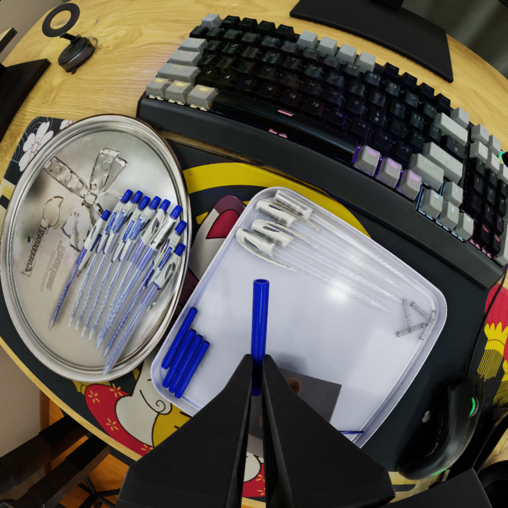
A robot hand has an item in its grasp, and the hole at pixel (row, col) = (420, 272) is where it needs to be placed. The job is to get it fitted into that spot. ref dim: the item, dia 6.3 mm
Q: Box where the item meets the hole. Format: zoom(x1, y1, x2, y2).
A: zoom(200, 320, 320, 440)
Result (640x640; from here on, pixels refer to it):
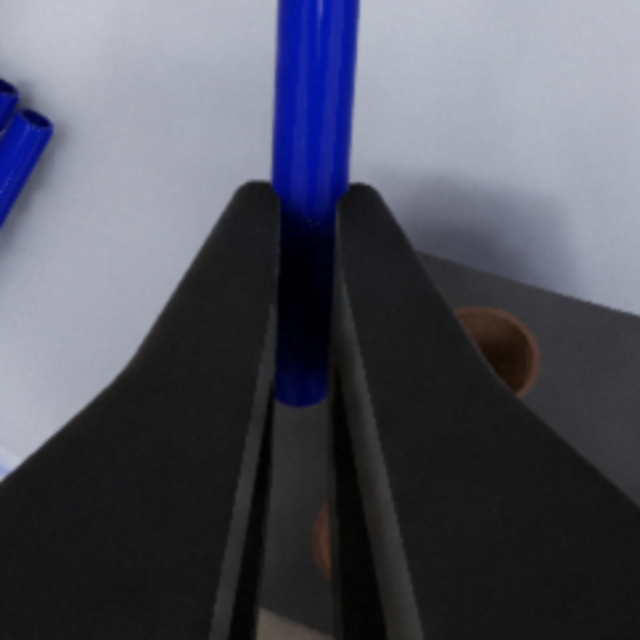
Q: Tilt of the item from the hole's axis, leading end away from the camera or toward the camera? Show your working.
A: Leading end at (299, 392)
30 mm back along its center line: (313, 112)
If it were straight, that would be at (265, 193)
The difference has a component of 88.6 px away from the camera
At about 10.16 px/mm, that's 88.6 / 10.16 = 8.7 mm
Its back end leans asin(8.7 / 30) = 17° that way, so its leading end points toward the camera
Answer: Toward
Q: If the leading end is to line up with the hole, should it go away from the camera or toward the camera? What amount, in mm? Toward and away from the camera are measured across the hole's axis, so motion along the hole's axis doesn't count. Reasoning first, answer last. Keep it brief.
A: Leading end at (299, 392), hole at (384, 538)
Gap along the axis ≈ 19.0 mm
Pushed straight in, it lands at (314, 479)
Its miss has a component of 67.1 px away from the camera
Scale that way ≈ 8.8 px/mm
Offset = 67.1 / 8.8 = 7.6 mm
Answer: Toward, 7.6 mm
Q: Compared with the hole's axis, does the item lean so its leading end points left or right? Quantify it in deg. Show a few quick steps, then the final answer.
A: Leading end at (299, 392)
30 mm back along its center line: (313, 112)
If it were straight, that would be at (265, 193)
The difference has a component of 56.6 px right
At about 13.51 px/mm, that's 56.6 / 13.51 = 4.2 mm
Its back end leans asin(4.2 / 30) = 8° that way, so its leading end points left
Answer: Left, 8 degrees
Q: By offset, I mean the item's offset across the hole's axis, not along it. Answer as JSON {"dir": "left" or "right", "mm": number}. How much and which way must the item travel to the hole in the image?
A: {"dir": "right", "mm": 5.9}
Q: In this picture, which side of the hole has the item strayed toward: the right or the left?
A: It has strayed toward the left.
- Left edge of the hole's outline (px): (320, 546)
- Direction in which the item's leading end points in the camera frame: [-0.03, 0.98, 0.19]
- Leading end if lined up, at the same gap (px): (377, 457)
